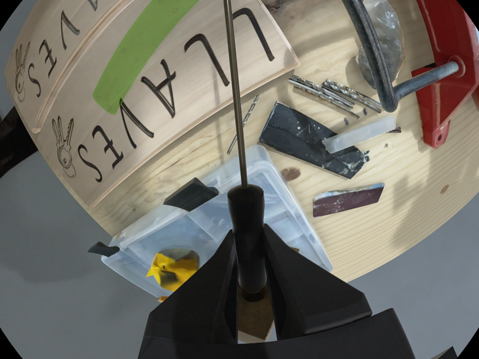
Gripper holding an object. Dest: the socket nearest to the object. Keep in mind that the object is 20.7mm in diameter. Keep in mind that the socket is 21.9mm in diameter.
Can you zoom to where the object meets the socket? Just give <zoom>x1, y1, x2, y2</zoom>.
<zoom>190, 200, 310, 320</zoom>
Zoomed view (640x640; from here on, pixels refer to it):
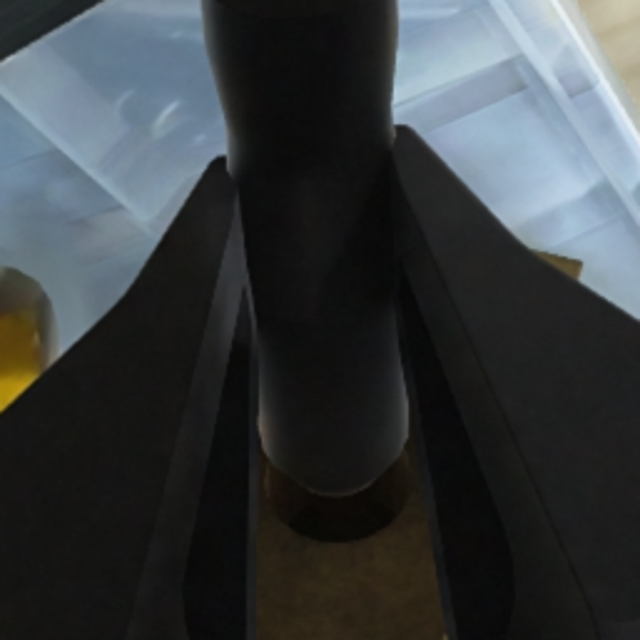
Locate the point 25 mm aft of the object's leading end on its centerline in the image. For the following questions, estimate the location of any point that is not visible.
(328, 363)
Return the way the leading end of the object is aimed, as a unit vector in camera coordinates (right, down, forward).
[0.09, 0.88, 0.47]
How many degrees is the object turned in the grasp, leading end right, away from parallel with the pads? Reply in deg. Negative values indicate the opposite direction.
0.2
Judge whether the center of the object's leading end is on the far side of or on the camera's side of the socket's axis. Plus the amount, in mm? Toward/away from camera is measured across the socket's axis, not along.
1.6 mm to the far side
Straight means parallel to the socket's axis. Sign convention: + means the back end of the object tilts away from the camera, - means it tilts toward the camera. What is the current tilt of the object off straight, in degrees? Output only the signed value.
+3.3
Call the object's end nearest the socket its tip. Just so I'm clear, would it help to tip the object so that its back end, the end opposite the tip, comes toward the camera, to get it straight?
Yes
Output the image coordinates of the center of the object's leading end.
(336, 456)
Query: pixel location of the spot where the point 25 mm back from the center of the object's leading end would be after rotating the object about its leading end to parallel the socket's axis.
(330, 372)
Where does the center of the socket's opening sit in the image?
(338, 477)
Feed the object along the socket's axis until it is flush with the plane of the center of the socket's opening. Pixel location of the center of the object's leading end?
(337, 468)
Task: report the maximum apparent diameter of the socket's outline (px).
148
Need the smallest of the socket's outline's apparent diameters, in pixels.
125
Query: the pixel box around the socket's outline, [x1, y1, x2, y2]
[264, 416, 412, 542]
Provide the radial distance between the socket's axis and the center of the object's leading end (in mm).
1.6
